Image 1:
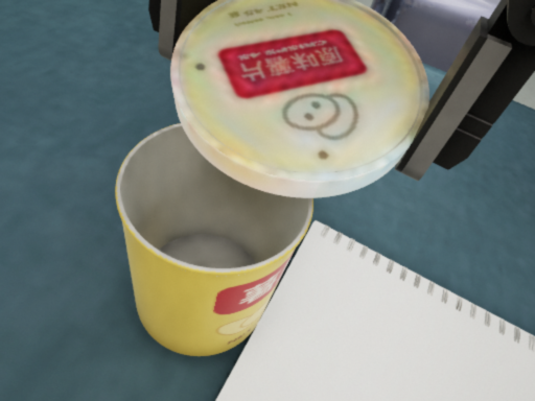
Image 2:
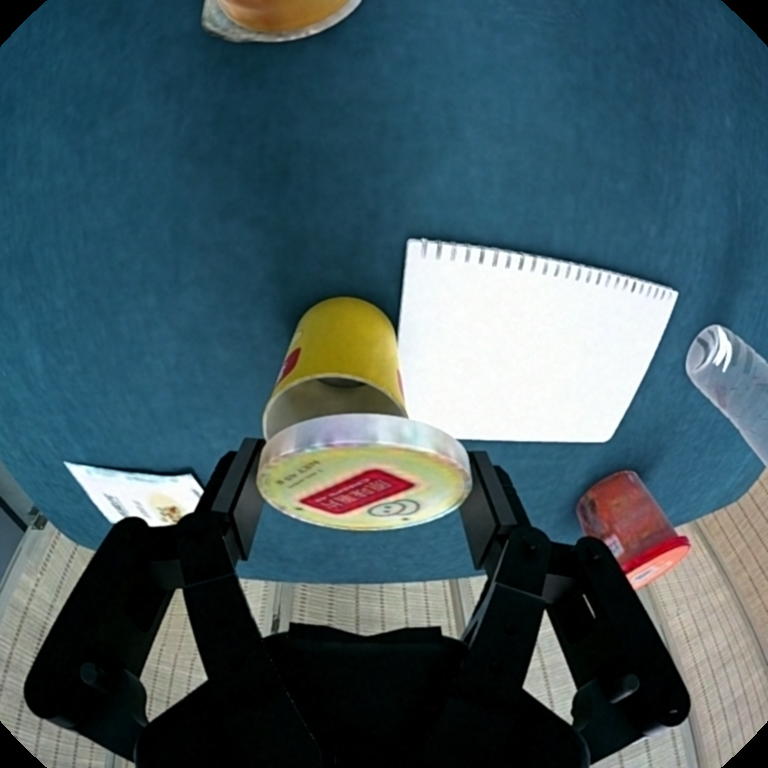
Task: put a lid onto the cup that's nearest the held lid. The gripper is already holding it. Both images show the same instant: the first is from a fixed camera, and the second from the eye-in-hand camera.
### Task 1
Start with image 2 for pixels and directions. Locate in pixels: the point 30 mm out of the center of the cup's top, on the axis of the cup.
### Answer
(331, 489)

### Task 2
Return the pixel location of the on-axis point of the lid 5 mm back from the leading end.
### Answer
(364, 487)

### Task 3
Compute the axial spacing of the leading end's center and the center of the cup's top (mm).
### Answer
35.8 mm

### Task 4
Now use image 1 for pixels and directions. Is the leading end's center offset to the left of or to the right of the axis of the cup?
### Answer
right

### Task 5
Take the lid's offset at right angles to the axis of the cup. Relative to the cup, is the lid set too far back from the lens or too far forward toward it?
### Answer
Too far back from the lens, 11.9 mm.

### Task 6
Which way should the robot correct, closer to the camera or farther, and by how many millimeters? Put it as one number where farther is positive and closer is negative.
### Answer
-11.9 mm

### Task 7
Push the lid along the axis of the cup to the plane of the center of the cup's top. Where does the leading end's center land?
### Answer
(272, 172)

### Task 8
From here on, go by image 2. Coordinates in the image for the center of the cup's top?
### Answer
(336, 436)

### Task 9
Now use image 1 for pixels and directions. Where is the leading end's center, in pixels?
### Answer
(297, 90)

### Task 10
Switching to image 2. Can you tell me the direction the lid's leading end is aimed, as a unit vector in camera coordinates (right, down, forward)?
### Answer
[-0.02, -0.75, 0.66]

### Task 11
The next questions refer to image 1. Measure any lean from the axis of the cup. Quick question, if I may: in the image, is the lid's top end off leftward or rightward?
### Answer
It is off 5° leftward.

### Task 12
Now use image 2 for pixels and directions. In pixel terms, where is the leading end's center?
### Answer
(364, 474)

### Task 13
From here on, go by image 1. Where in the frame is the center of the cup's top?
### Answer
(220, 184)

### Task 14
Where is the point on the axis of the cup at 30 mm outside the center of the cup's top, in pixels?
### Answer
(231, 116)

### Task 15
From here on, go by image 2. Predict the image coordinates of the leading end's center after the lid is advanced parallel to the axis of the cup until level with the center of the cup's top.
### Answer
(364, 408)

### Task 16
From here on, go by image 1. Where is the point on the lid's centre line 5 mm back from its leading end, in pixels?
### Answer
(300, 78)

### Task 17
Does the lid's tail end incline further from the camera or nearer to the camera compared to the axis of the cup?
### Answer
nearer

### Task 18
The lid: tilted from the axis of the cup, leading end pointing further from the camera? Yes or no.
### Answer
yes
